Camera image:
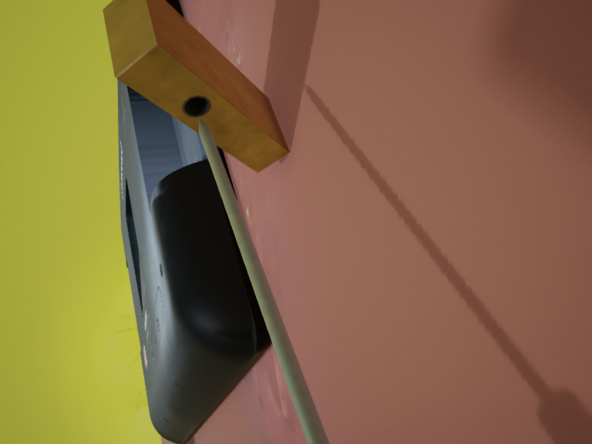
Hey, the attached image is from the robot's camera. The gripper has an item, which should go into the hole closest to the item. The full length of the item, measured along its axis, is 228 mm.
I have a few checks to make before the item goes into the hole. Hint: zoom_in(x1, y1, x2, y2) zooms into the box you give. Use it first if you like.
zoom_in(120, 60, 250, 190)
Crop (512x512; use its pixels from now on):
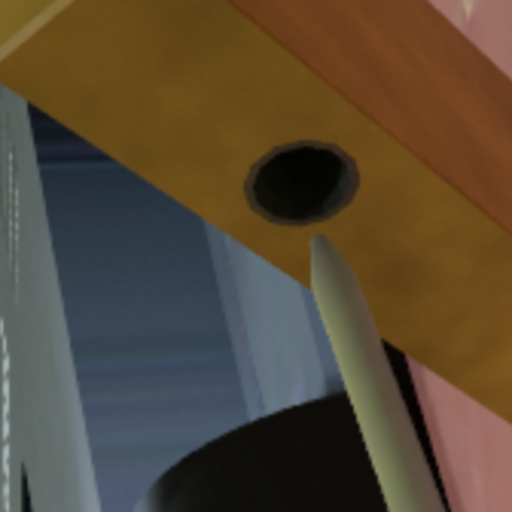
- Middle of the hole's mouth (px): (302, 184)
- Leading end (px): (319, 241)
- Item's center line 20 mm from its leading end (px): (365, 369)
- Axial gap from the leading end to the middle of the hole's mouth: 5.6 mm
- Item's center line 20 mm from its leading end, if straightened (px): (367, 408)
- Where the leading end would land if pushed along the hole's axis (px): (306, 197)

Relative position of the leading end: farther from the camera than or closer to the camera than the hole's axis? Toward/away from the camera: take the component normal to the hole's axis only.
Farther

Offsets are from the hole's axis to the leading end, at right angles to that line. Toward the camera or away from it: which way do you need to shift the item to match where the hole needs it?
Toward

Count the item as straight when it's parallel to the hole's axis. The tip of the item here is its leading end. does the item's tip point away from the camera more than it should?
yes

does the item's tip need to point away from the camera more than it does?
no
